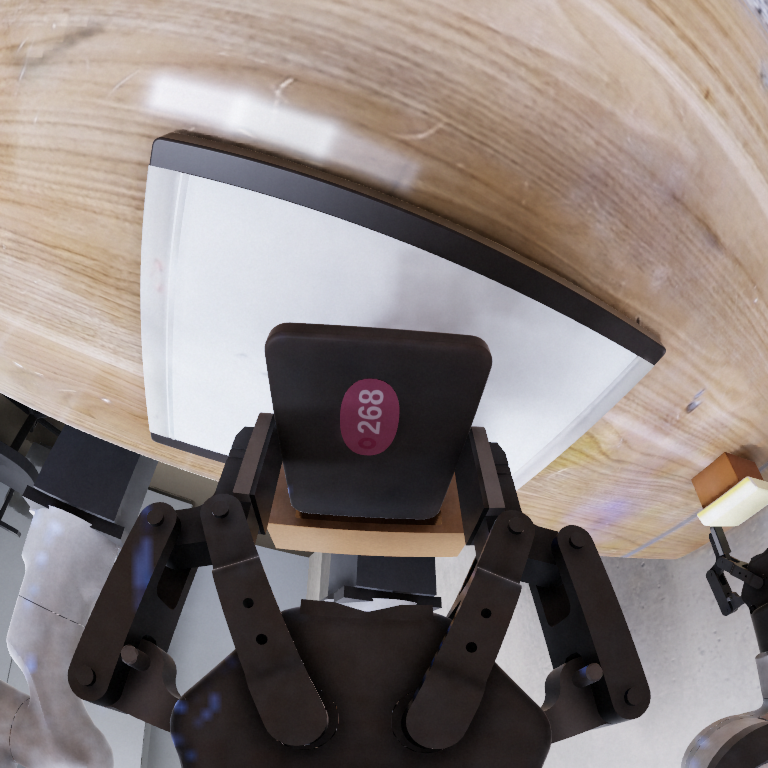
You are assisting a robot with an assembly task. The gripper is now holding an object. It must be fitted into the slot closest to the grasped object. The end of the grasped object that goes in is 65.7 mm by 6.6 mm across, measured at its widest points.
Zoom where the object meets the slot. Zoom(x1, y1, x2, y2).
zoom(240, 260, 510, 530)
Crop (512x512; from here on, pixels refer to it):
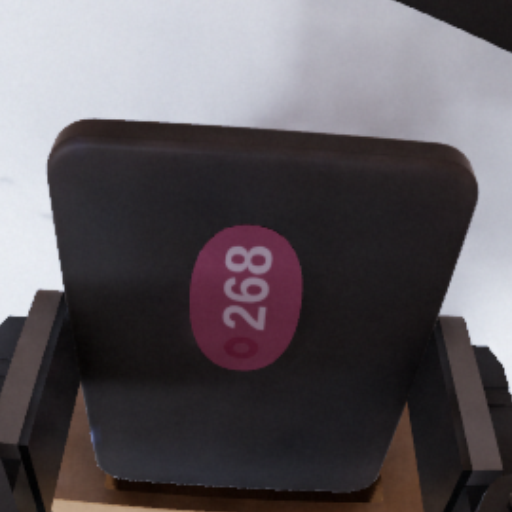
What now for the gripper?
Swing the object's rear end 2.6° toward the viewer, pivoting on its leading end. Move the object 1.9 mm to the right. Then guide it straight in.
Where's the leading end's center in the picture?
[237, 477]
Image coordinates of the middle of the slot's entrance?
[244, 483]
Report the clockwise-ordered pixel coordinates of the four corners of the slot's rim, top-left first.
[108, 459], [381, 473], [383, 502], [104, 489]
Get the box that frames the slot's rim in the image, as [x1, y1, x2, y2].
[104, 459, 383, 502]
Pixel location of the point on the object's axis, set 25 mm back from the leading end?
[241, 421]
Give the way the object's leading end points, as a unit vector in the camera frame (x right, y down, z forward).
[-0.08, 0.74, 0.67]
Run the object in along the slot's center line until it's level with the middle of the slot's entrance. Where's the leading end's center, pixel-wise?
[236, 481]
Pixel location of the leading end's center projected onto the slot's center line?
[245, 480]
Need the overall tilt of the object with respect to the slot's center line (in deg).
2.6
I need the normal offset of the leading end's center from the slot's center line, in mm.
2.0
